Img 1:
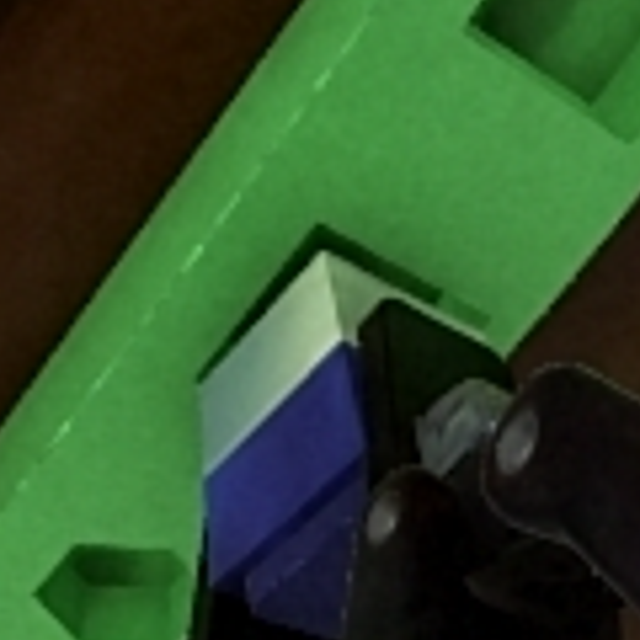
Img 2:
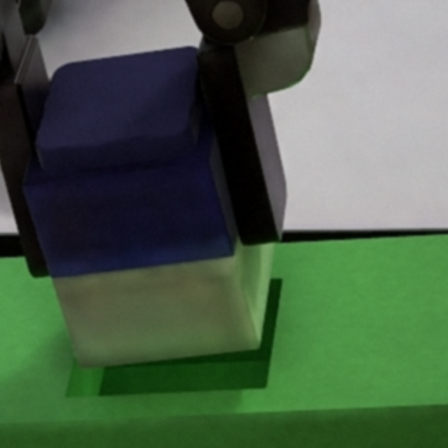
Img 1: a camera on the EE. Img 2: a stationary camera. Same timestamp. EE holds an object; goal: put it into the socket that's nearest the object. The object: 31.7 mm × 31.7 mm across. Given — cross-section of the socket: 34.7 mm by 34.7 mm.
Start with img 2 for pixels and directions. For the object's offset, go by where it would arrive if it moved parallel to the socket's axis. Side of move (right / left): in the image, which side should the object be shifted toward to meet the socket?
Left
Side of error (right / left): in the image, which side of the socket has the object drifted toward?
Right
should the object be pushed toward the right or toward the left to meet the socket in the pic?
toward the left
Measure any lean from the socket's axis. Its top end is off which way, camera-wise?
Toward the camera.
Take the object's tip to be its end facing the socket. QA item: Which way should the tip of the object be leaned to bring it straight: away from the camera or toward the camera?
The tip should be leaned 3° toward the camera.
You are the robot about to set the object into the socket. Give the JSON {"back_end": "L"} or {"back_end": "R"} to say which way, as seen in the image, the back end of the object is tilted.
{"back_end": "L"}
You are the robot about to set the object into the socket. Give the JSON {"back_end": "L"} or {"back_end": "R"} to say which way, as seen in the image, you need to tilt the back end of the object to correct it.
{"back_end": "R"}
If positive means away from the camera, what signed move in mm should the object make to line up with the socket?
-1.8 mm
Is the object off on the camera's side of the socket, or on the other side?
the other side
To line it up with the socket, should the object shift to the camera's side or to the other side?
the camera's side
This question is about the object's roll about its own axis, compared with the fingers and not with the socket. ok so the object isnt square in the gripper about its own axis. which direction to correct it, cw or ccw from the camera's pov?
ccw
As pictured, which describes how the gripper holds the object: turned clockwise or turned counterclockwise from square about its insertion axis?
It's held turned clockwise from square.
